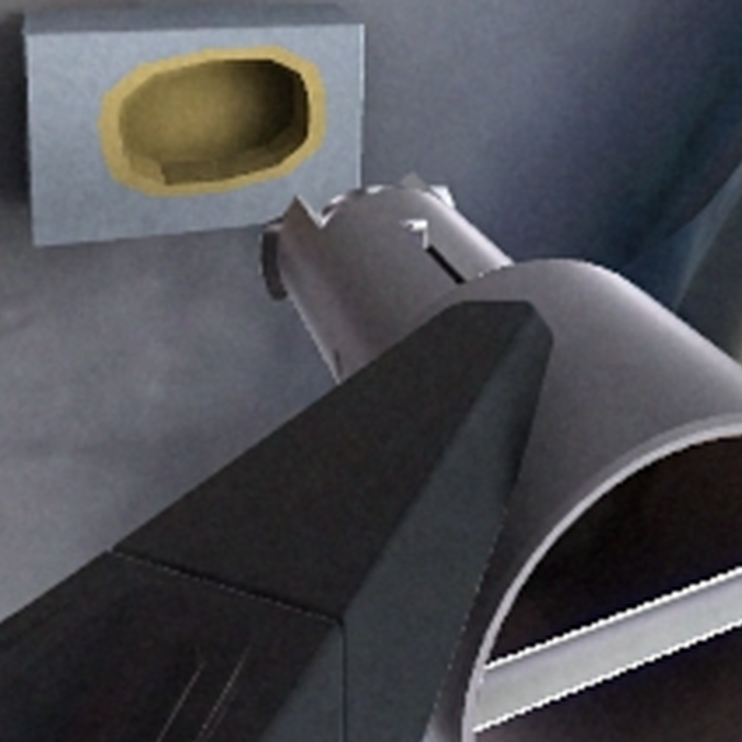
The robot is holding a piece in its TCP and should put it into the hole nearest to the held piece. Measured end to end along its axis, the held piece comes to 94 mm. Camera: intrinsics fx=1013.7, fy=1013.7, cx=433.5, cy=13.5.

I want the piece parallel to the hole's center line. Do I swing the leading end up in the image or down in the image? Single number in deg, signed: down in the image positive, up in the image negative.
-0.6

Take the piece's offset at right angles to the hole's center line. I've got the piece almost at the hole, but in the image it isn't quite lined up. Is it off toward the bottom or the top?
bottom

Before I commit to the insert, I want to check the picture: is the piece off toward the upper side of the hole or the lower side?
It's off toward the lower side in the picture.

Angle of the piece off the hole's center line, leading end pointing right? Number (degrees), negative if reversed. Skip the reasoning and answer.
-1.5

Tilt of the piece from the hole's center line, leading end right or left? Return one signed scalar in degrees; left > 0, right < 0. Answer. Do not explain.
1.5

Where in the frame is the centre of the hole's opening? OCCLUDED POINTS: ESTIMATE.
[217, 121]

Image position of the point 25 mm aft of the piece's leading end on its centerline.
[408, 300]

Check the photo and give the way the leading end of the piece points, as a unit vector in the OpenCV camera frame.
[-0.36, -0.17, 0.92]

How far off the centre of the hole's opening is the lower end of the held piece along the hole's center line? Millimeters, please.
28.6 mm

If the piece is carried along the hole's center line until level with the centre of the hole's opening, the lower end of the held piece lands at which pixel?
[317, 180]

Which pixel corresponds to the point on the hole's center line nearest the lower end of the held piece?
[243, 171]
